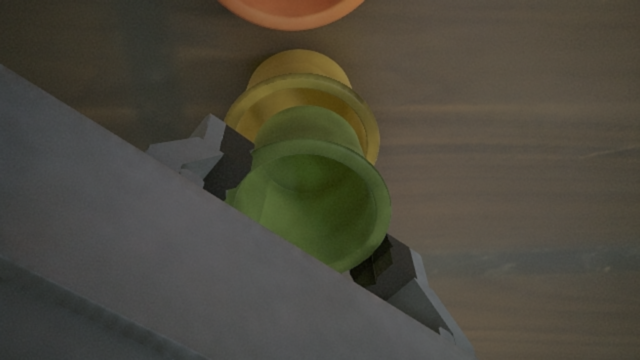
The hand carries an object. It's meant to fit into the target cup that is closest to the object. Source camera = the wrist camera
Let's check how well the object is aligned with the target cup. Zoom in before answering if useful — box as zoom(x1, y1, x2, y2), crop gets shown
zoom(160, 20, 460, 320)
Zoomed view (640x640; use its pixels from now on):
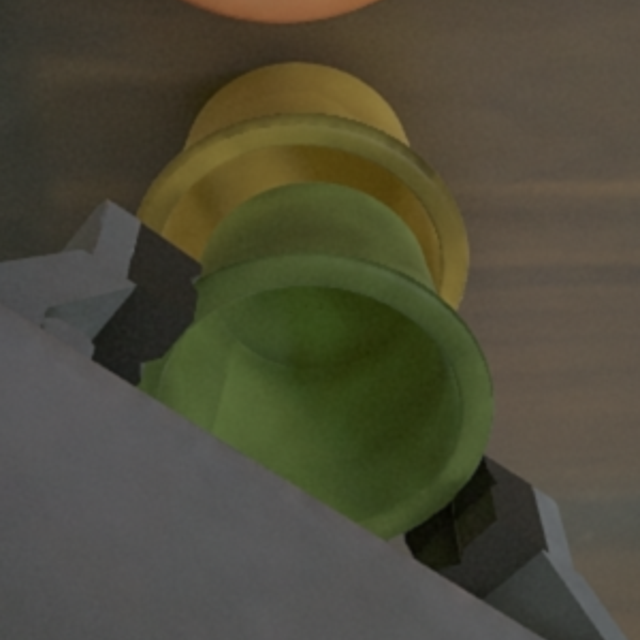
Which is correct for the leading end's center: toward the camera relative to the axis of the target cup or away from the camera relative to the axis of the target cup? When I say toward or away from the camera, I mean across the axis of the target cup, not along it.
Toward
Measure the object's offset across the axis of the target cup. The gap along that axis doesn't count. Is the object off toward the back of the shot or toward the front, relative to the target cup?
Toward the front
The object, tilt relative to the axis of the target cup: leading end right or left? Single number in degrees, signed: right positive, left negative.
2
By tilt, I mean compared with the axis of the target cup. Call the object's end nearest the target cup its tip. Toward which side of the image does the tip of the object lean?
Right
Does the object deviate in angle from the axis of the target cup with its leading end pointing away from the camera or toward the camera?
Away
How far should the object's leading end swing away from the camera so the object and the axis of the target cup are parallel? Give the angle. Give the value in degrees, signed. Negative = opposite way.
-3
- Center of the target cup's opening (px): [299, 275]
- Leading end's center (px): [313, 281]
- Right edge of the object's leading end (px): [426, 280]
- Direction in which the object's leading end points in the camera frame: [-0.01, -0.54, 0.84]
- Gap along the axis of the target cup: 3 mm
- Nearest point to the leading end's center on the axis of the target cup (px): [299, 286]
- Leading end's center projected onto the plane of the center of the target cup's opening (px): [312, 270]
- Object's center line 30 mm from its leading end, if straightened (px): [317, 398]
